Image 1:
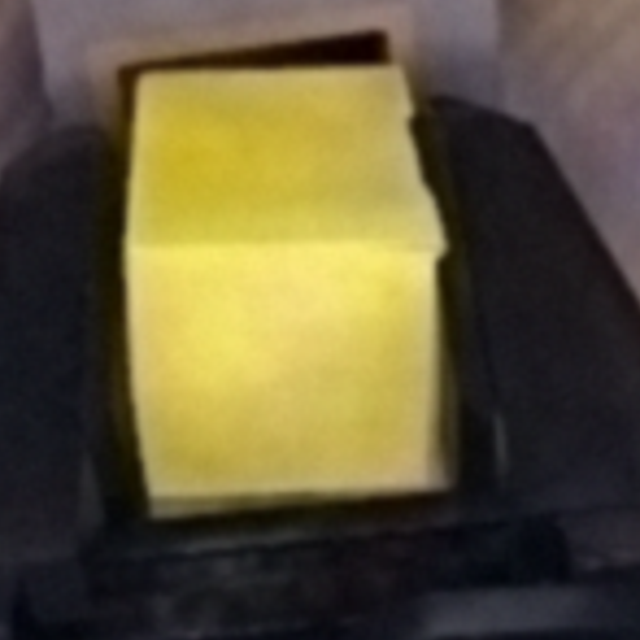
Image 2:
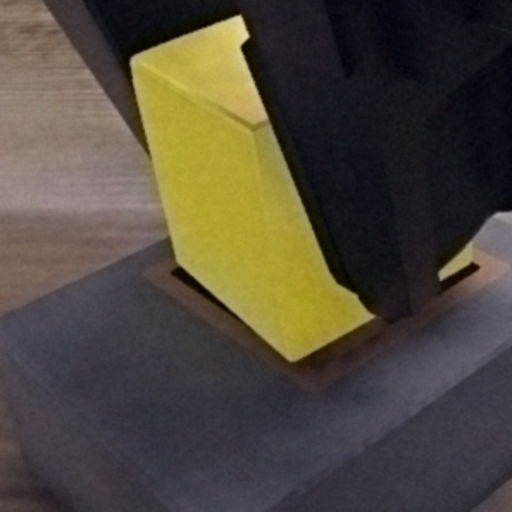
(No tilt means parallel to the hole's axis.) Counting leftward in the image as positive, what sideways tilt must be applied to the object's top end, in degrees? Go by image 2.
-4°

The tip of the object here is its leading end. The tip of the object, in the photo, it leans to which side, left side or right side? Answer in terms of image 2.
right

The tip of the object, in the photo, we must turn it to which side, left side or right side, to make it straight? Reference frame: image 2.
left

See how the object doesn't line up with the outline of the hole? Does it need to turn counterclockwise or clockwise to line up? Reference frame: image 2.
counterclockwise

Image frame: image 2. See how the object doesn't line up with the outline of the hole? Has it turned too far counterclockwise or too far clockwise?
clockwise

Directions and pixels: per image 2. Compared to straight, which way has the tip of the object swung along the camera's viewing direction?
Away from the camera
